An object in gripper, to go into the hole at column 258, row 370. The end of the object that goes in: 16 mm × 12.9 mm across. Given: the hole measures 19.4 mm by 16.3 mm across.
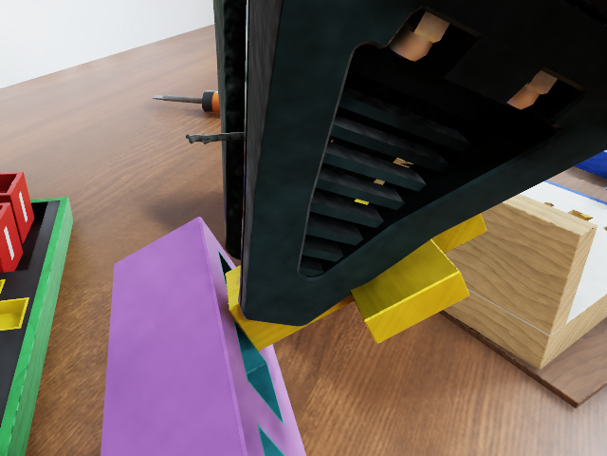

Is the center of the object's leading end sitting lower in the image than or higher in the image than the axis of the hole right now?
Higher
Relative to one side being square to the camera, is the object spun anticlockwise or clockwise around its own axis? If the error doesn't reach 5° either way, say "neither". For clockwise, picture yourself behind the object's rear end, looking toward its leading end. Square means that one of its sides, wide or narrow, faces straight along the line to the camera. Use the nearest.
Anticlockwise
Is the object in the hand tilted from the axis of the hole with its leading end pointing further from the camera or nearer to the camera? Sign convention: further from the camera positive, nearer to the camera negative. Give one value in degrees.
0.9
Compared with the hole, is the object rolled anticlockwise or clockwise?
Clockwise
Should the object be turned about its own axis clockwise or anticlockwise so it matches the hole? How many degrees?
6.7° anticlockwise
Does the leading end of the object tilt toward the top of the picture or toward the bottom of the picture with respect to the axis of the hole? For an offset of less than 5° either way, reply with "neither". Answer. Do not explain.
neither
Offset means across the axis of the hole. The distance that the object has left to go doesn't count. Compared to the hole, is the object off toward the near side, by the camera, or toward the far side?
Toward the near side, 1.7 mm.
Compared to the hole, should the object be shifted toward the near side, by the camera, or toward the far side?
Toward the far side, 1.7 mm.
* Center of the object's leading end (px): (240, 311)
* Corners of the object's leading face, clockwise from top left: (224, 272), (251, 312), (257, 352), (228, 309)
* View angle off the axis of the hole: 77.8°
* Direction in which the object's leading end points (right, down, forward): [-0.88, 0.47, 0.04]
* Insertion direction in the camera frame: [-0.87, 0.49, 0.02]
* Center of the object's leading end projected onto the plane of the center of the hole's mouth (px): (228, 317)
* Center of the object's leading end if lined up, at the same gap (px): (269, 363)
